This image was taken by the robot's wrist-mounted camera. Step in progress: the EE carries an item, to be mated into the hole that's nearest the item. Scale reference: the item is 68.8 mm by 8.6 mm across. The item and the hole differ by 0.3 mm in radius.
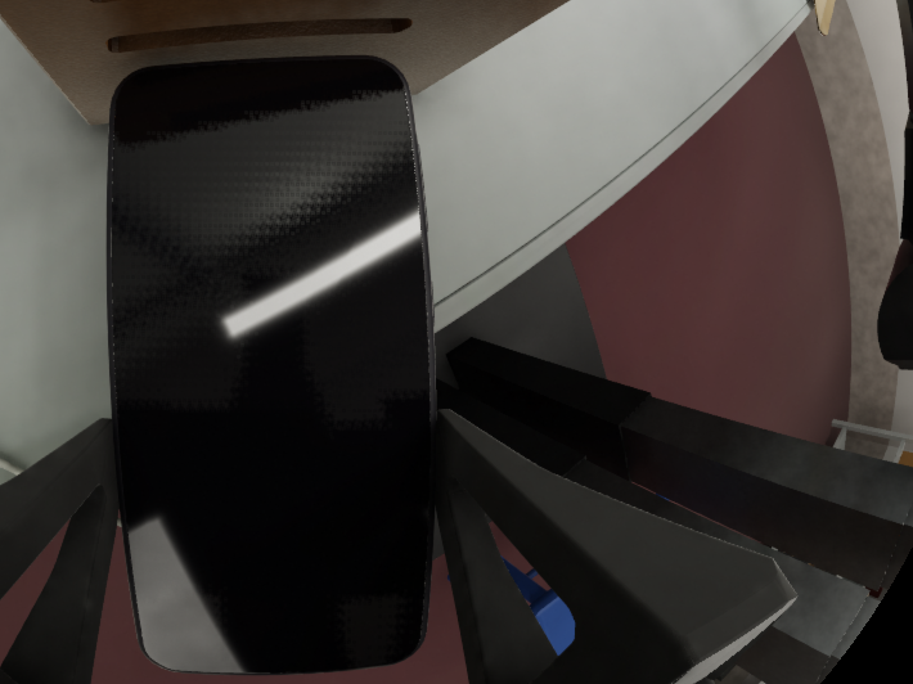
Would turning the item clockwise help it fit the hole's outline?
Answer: Yes.
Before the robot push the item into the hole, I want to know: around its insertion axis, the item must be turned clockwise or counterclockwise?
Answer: Clockwise
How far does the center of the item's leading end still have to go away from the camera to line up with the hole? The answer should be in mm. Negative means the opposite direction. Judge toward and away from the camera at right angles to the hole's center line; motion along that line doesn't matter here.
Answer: -7
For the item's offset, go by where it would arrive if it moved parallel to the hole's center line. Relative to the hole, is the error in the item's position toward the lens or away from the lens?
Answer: Away from the lens
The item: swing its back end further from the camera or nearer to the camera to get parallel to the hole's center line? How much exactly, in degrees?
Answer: Further, 9°
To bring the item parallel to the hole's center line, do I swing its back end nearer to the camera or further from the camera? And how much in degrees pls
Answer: Further, 9°
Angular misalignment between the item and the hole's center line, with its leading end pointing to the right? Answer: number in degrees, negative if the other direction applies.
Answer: 5
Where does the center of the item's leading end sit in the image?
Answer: (259, 62)
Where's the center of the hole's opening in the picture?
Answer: (267, 30)
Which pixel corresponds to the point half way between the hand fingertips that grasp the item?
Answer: (275, 442)
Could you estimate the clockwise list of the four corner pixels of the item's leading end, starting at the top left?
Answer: (131, 63), (386, 51), (380, 66), (140, 78)
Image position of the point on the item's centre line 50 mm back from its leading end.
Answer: (267, 284)
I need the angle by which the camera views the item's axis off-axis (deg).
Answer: 63°
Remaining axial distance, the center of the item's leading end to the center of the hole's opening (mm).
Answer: 5 mm
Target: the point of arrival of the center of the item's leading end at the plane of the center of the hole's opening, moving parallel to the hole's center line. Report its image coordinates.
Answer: (256, 43)
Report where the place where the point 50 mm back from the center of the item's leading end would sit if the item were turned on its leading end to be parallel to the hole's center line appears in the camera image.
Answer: (288, 281)
